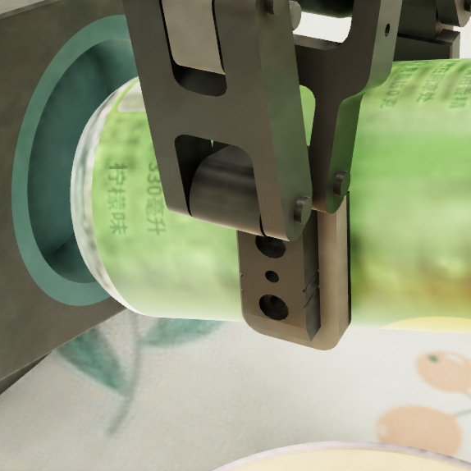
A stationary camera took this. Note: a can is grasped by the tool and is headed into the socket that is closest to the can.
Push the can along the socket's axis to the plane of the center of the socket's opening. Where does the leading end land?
[114, 191]
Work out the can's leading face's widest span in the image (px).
211 px
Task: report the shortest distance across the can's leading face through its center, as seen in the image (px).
120 px
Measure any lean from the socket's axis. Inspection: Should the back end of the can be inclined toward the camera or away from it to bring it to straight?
The back end should be inclined 2° away from the camera.
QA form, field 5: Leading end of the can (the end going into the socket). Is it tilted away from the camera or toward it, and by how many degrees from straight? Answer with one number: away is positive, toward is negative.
2°
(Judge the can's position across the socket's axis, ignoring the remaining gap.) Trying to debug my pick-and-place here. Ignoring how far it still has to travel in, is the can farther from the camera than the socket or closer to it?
Farther
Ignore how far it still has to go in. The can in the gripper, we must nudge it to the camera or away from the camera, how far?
To the camera, 6 mm.
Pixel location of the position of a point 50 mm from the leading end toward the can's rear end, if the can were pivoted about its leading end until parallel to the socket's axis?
[313, 237]
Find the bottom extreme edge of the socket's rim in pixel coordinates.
[78, 282]
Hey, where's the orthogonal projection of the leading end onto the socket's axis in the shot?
[121, 165]
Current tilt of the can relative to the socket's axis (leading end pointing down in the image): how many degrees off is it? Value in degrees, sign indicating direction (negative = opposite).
11
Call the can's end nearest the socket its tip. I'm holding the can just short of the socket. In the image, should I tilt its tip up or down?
Up
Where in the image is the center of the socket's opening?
[105, 162]
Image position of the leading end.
[130, 194]
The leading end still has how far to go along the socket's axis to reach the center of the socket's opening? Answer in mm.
5 mm
